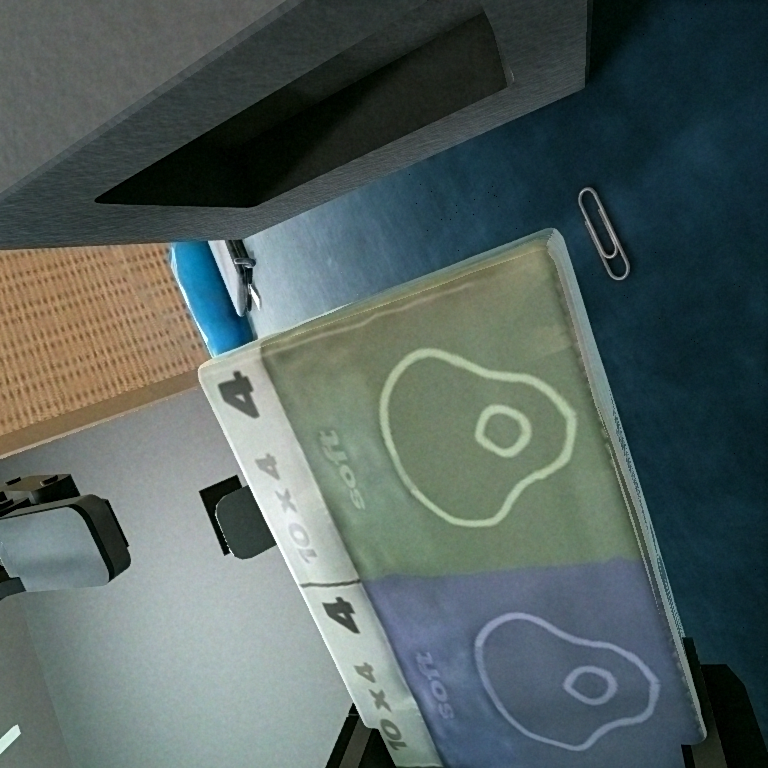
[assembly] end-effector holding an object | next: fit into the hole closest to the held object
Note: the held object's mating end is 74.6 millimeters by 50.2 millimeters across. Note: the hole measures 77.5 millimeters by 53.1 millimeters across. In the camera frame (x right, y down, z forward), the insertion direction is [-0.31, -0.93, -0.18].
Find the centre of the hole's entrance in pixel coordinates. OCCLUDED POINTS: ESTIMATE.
(316, 138)

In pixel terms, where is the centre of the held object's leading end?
(382, 290)

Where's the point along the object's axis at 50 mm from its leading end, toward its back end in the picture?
(457, 488)

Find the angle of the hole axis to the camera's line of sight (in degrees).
73°

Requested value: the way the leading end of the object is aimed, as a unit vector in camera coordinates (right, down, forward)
[-0.36, -0.91, -0.21]

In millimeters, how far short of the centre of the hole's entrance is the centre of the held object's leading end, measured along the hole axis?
33.6 mm

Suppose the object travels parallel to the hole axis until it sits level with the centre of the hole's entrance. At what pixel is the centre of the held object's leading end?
(331, 132)

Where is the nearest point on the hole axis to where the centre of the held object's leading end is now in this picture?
(368, 294)

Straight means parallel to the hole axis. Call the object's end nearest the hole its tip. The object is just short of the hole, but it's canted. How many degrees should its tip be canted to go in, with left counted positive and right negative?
-3°

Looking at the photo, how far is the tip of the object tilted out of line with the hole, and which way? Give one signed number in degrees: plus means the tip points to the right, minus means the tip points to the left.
-3°

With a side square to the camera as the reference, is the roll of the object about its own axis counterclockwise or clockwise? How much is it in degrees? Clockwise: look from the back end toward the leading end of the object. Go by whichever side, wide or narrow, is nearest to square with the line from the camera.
Counterclockwise, 22°

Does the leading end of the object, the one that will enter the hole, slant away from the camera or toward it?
toward
